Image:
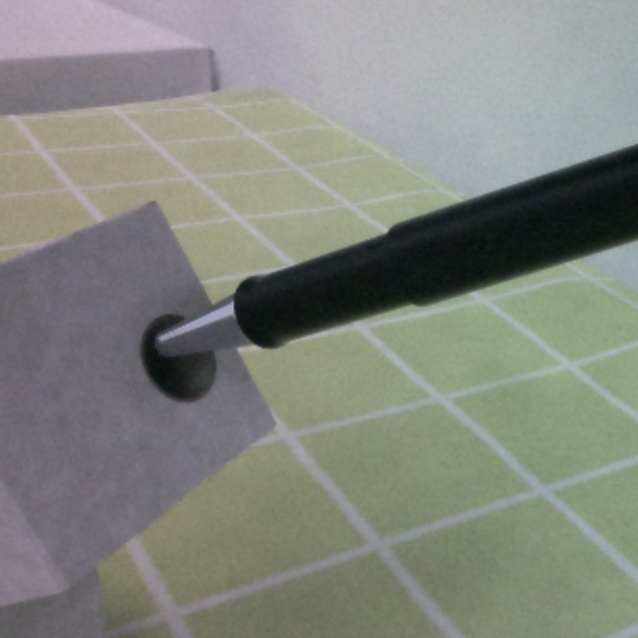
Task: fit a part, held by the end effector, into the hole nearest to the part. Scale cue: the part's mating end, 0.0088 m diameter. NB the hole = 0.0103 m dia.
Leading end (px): (164, 344)
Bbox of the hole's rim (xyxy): [144, 318, 213, 398]
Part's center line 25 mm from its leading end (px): (328, 292)
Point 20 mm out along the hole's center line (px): (303, 319)
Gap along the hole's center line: 2.7 mm
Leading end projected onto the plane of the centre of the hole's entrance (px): (148, 349)
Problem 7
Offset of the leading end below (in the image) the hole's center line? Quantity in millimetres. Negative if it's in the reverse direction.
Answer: -2.2
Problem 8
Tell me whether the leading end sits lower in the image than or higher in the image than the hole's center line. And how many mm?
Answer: Higher, 2.2 mm
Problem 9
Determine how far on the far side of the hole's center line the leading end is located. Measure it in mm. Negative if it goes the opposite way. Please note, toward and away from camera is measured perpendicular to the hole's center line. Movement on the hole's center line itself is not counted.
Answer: -4.0
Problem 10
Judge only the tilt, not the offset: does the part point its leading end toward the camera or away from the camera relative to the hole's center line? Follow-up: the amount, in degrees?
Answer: Toward, 1°
